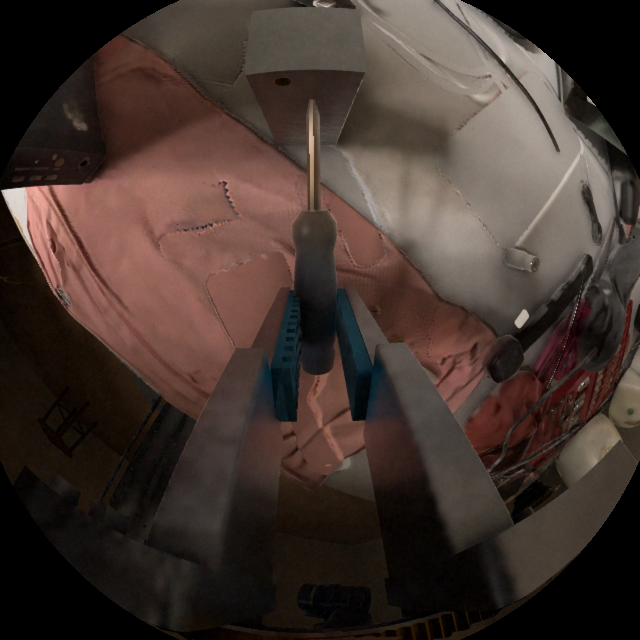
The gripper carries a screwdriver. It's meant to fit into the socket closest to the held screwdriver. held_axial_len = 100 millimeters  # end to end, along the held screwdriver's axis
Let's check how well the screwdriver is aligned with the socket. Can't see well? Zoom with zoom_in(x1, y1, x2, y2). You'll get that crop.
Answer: zoom_in(240, 40, 380, 180)
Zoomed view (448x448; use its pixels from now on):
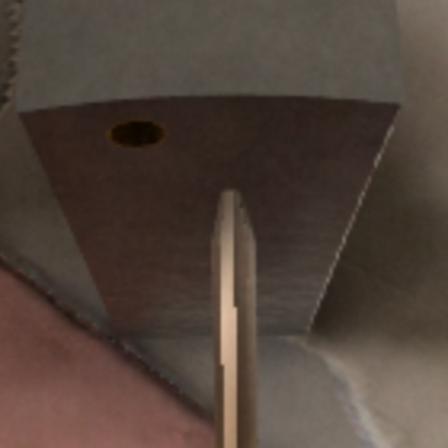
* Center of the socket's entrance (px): [137, 134]
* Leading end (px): [231, 188]
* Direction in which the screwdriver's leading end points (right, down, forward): [-0.02, -0.84, -0.54]
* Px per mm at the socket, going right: 12.1
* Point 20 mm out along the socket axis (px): [135, 330]
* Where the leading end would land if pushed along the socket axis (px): [231, 170]
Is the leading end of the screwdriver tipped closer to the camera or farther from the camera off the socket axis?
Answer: Closer
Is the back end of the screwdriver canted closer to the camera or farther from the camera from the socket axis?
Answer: Farther
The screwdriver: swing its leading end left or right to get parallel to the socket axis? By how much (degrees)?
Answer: 0.7 deg right
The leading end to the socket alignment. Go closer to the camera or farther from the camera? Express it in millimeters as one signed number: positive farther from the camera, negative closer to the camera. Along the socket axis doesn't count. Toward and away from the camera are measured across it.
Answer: -8
